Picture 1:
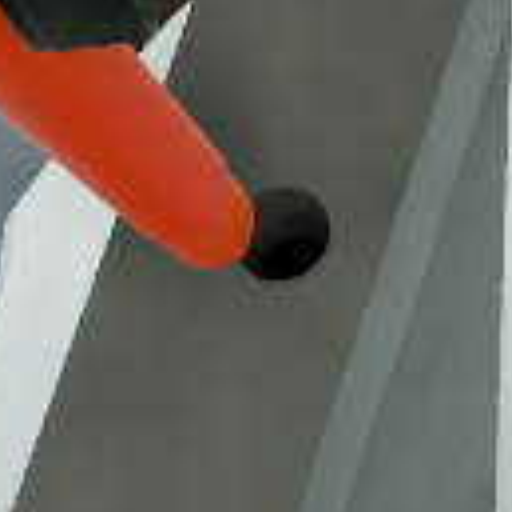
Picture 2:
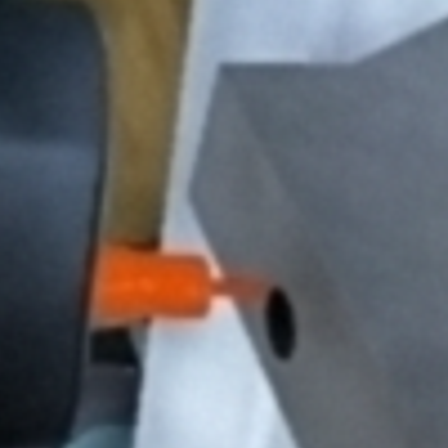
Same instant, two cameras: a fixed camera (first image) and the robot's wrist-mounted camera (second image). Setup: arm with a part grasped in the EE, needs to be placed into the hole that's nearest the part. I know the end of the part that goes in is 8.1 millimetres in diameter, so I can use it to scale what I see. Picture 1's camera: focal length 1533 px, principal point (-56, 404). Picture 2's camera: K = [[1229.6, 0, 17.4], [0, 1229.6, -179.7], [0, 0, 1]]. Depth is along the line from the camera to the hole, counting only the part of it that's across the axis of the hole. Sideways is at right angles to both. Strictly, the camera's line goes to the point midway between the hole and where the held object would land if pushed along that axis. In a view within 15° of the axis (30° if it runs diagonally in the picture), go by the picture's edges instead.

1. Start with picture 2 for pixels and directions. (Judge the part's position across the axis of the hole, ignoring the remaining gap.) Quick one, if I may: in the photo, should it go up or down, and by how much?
Down, 4.2 mm

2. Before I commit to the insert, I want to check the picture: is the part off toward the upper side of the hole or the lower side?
It's off toward the upper side in the picture.

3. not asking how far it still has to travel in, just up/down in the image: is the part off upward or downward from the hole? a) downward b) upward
b

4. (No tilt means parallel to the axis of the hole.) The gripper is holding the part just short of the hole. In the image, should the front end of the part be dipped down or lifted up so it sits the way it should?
up

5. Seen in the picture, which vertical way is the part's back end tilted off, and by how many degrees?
Up, 5°

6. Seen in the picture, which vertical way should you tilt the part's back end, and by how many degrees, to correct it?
Down, 5°
